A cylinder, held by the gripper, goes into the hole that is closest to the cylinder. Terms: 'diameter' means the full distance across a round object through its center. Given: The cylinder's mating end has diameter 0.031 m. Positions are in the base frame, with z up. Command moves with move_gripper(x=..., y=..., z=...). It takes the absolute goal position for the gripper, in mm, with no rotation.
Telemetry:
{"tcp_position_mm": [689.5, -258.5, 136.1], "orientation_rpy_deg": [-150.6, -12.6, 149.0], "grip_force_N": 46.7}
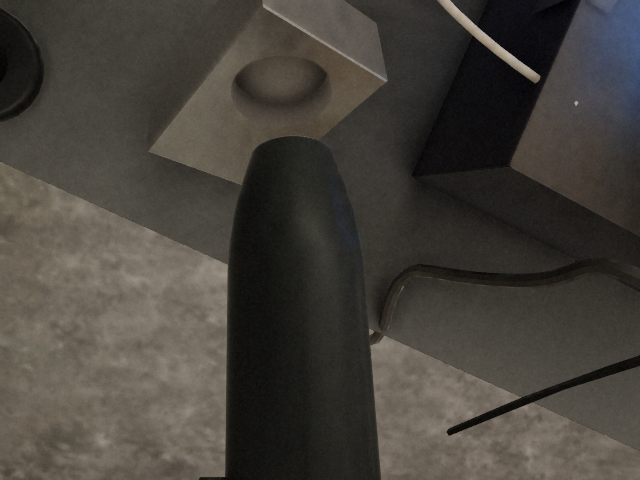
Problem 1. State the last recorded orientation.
[-150.6, -12.6, 149.0]
